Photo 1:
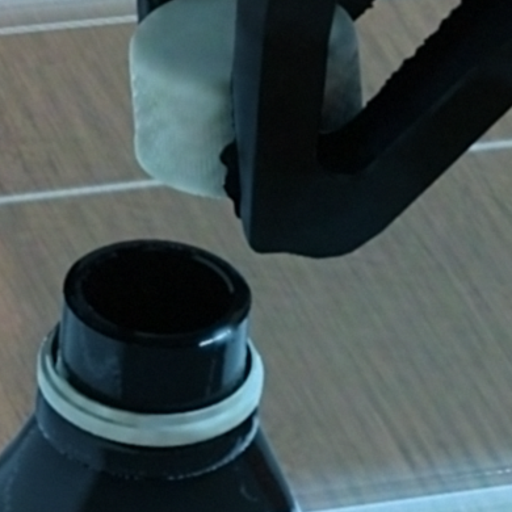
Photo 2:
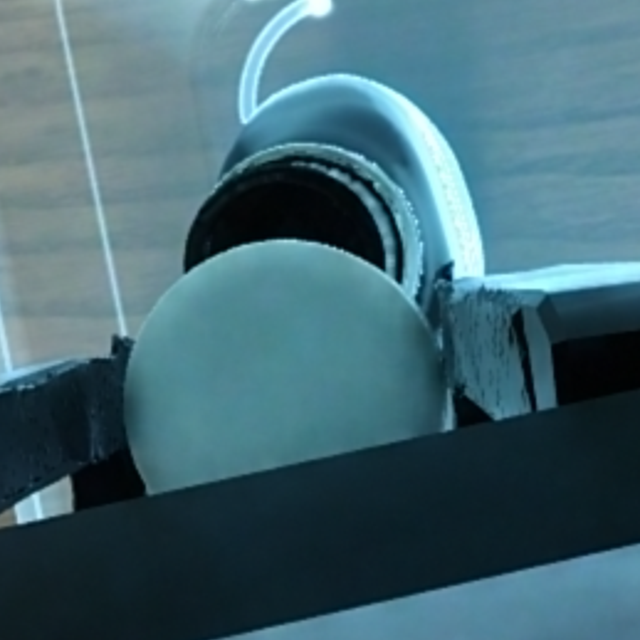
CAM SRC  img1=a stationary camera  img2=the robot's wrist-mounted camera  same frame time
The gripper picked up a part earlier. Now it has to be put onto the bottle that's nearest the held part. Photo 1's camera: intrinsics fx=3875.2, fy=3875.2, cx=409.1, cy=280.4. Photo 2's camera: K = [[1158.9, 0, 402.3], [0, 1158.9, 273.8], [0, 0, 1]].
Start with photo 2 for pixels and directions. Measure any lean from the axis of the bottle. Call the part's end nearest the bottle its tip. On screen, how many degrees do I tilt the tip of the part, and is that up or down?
9°, up
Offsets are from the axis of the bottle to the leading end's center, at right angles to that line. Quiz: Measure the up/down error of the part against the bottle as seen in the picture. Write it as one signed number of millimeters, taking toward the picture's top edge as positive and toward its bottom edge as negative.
-11.2 mm
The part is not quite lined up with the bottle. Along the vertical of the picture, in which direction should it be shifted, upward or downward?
Upward
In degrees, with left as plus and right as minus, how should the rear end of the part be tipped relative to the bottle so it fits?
+5°
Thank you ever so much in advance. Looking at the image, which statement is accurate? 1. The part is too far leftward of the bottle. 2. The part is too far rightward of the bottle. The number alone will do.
2
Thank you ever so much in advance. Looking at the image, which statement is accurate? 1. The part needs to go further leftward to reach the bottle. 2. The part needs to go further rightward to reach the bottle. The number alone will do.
1
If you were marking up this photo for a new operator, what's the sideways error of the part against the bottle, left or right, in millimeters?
Right, 6.0 mm
